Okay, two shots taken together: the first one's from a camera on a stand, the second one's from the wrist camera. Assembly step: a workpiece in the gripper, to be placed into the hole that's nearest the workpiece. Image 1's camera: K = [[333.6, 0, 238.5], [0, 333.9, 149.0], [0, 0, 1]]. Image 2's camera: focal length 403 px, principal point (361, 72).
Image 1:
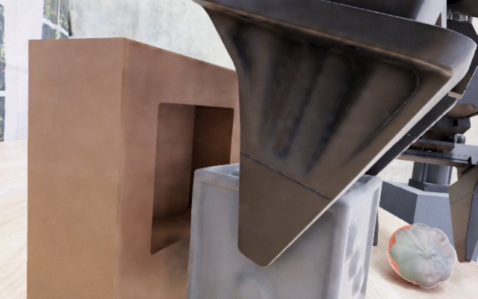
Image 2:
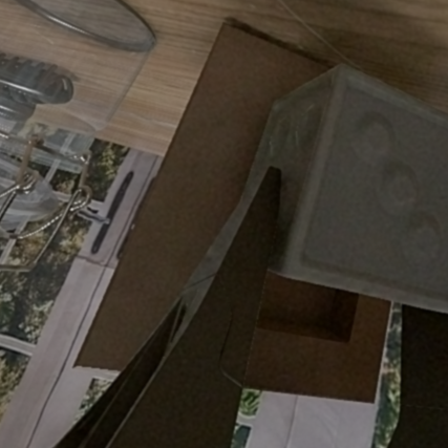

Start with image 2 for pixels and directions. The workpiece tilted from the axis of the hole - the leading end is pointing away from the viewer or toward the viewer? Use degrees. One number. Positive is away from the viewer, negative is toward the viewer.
-5

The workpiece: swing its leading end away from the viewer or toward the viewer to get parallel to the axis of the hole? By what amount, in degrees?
Away, 5°

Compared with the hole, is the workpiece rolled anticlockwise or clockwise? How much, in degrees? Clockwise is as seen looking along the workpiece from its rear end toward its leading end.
0°
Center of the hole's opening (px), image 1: (198, 170)
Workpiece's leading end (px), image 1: (229, 223)
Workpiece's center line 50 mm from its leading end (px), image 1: (344, 258)
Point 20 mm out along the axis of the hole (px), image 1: (239, 178)
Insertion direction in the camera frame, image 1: [-0.89, -0.13, 0.45]
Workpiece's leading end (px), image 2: (316, 190)
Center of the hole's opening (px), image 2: (303, 251)
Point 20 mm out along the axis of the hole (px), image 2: (322, 256)
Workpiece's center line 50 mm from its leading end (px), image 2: (391, 188)
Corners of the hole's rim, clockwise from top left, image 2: (259, 161), (378, 199), (349, 343), (206, 319)
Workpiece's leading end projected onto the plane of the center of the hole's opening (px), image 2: (304, 191)
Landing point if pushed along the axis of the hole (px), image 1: (202, 216)

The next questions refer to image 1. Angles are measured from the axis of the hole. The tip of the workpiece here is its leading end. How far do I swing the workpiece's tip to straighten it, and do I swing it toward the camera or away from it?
5°, toward the camera

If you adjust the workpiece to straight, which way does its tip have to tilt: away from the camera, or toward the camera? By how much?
Toward the camera, 5 degrees
